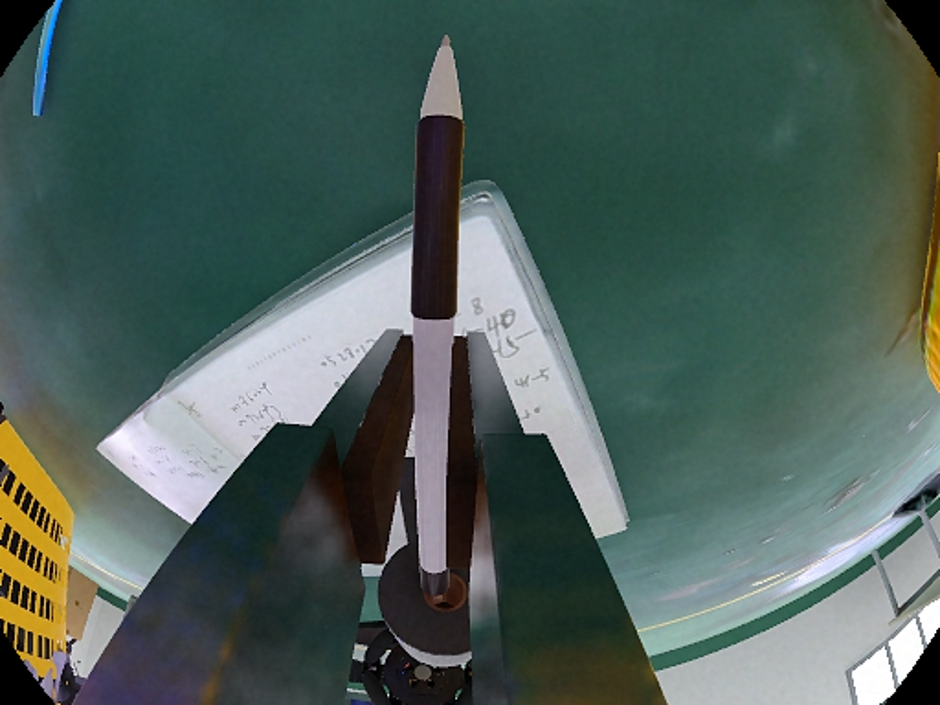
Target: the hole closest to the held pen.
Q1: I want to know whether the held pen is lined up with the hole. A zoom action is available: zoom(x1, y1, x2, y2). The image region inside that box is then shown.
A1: zoom(350, 460, 540, 650)
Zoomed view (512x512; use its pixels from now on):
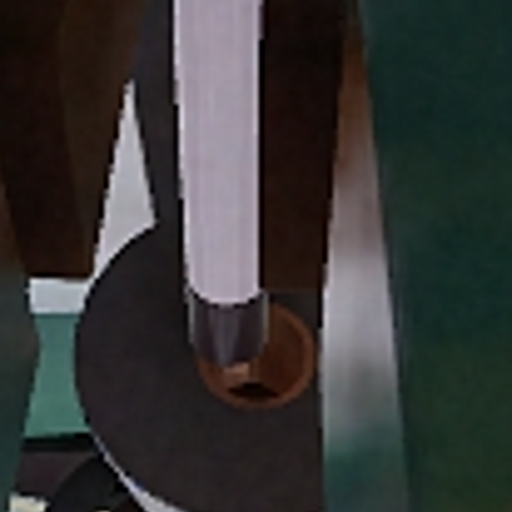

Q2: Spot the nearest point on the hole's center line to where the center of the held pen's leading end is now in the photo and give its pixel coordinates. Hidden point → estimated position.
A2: (257, 339)

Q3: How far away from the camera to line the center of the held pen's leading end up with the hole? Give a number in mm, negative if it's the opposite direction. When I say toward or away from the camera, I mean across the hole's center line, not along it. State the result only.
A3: +0.6

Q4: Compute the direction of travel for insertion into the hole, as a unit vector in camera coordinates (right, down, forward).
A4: [-0.08, 0.78, 0.62]

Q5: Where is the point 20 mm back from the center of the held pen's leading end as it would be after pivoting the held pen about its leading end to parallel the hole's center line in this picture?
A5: (228, 287)

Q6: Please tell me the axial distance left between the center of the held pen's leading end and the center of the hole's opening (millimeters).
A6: 7.0

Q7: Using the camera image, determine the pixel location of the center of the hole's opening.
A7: (256, 354)

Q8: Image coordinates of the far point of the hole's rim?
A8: (257, 310)

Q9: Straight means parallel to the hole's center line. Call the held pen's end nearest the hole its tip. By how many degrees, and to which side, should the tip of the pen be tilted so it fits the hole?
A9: 2° to the left

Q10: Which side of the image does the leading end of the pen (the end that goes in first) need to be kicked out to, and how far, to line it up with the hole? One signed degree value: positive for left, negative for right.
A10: 2°

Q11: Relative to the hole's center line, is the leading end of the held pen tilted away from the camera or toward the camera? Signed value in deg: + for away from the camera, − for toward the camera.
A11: -21

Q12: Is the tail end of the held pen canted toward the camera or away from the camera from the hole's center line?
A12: away

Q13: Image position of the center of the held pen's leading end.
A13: (228, 343)

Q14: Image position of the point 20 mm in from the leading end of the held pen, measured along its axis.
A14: (225, 224)

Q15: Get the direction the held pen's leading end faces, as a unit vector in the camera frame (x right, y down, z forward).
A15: [-0.04, 0.96, 0.29]

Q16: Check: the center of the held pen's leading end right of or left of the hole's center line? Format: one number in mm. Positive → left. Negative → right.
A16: +3.1

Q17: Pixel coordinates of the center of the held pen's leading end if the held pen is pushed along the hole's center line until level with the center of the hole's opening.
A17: (229, 358)
